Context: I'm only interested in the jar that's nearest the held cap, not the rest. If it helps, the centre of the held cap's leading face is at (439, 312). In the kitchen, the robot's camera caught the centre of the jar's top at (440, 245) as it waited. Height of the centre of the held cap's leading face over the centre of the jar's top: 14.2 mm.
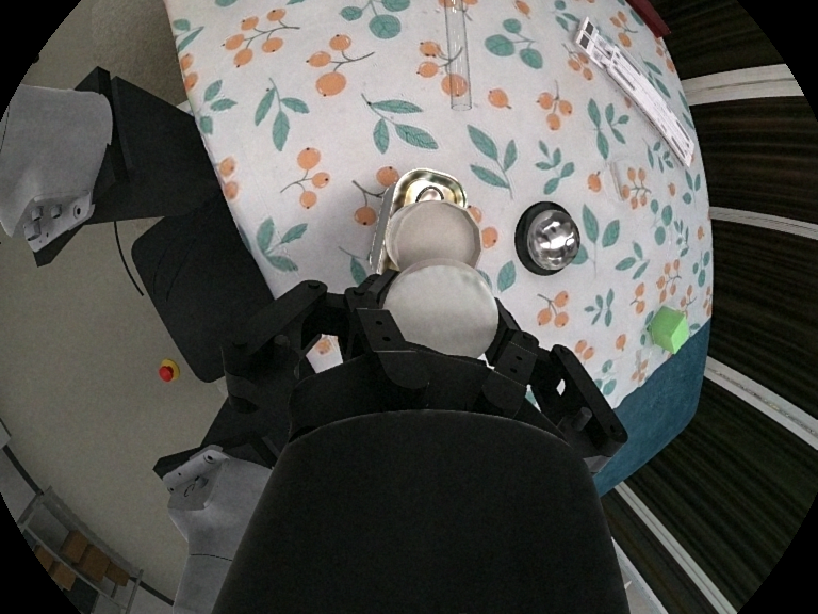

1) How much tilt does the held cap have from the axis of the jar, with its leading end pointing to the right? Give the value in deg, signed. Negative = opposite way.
13.9

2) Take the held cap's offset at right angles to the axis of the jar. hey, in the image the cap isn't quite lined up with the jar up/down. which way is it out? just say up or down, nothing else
down

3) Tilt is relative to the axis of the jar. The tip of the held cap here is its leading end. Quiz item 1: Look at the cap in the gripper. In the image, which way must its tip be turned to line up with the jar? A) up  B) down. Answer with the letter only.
B

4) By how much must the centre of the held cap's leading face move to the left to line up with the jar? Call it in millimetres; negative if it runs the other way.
-3.7

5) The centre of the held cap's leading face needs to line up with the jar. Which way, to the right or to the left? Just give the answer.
Right
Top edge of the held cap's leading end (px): (441, 257)
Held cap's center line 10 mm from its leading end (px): (440, 320)
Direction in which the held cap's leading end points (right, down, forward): [0.07, -0.38, 0.92]
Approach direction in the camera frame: [-0.17, -0.29, 0.94]
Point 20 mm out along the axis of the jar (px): (452, 250)
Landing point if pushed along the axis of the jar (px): (432, 304)
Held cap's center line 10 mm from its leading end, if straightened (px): (445, 318)
